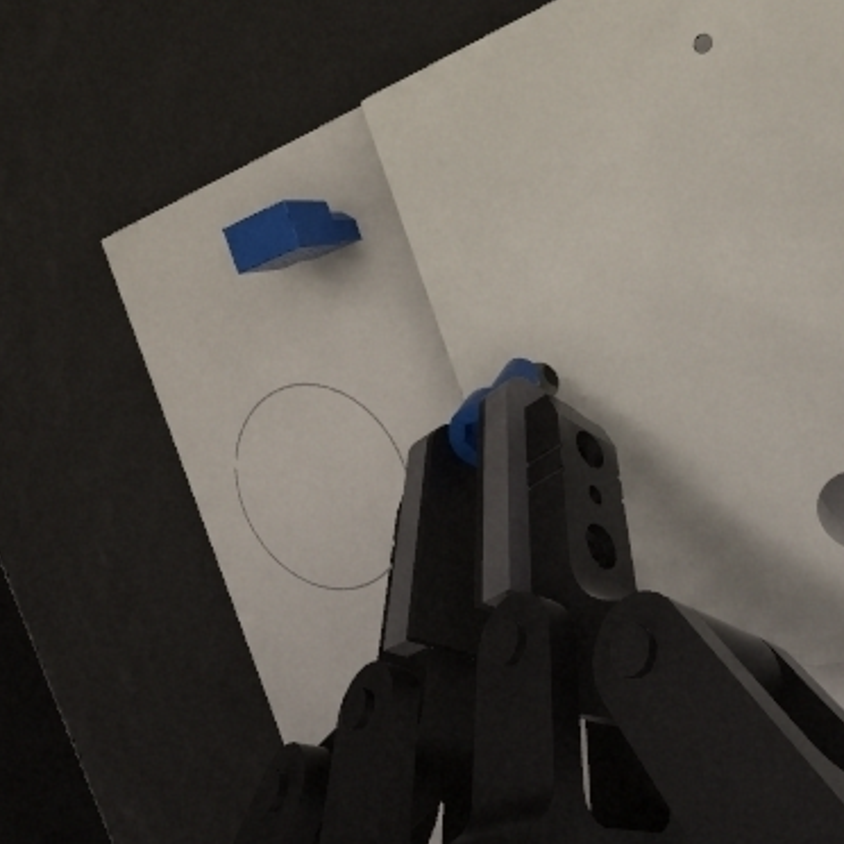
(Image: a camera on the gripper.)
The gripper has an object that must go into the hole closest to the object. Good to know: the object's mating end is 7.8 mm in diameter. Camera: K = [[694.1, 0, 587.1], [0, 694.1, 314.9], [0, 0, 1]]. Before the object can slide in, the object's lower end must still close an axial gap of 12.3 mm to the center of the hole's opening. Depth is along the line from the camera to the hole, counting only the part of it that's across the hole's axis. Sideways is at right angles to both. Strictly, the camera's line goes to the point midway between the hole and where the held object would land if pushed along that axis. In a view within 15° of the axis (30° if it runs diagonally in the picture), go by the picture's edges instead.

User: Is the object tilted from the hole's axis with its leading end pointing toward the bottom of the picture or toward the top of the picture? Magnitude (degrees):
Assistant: Can't tell exactly from this view: somewhere between 41° up and 7° up. A closer look or another angle would help.

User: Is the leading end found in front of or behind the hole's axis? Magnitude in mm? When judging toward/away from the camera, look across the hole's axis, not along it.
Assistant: In front, 3.6 mm

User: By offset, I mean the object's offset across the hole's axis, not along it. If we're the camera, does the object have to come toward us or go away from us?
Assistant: away from us

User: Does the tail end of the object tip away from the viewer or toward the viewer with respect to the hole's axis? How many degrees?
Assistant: Hard to tell from this view: somewhere between 28° toward and 6° away. A closer look or another angle would help.

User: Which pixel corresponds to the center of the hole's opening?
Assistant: [540, 382]

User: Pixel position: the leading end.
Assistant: [522, 374]

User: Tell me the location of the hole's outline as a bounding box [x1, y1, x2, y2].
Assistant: [522, 363, 558, 401]

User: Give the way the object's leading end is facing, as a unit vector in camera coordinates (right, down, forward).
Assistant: [0.17, -0.33, 0.93]

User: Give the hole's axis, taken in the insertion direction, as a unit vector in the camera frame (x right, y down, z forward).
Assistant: [0.33, -0.14, 0.93]

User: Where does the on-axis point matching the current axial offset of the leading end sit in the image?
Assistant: [517, 396]

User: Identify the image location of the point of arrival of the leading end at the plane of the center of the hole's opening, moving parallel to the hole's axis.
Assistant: [545, 362]

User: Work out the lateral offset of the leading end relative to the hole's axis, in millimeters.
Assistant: 4.9 mm
